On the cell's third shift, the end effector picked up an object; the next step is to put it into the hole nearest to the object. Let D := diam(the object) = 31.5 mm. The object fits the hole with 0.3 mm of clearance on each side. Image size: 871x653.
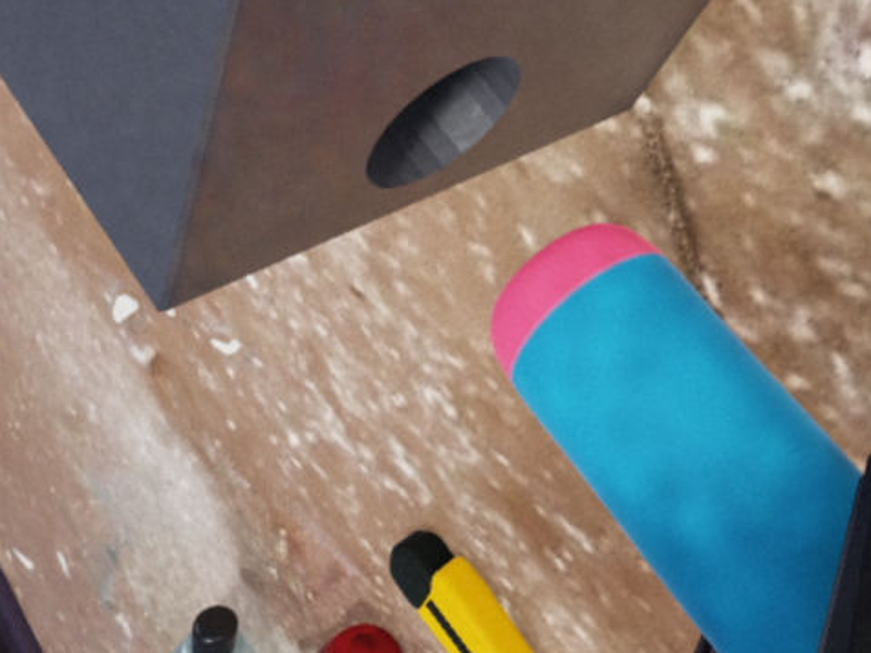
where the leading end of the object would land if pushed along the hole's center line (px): [436, 134]
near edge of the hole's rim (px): [420, 93]
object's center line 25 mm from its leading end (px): [650, 394]
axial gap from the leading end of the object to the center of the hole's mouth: 32 mm
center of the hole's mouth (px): [445, 125]
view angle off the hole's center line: 67.7 deg
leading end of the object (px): [554, 278]
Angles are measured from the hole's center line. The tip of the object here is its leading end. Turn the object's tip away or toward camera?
toward
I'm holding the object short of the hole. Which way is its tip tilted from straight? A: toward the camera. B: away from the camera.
B
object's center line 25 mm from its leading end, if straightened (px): [652, 400]
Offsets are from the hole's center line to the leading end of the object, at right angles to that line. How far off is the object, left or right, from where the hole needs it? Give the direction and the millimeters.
2 mm left
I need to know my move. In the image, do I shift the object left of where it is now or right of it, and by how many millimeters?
Right of it, 2 mm
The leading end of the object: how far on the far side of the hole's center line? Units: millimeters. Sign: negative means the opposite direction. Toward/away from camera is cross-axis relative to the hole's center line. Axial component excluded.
1
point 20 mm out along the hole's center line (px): [517, 212]
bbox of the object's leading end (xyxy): [484, 217, 619, 336]
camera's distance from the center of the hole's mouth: 16.0 cm
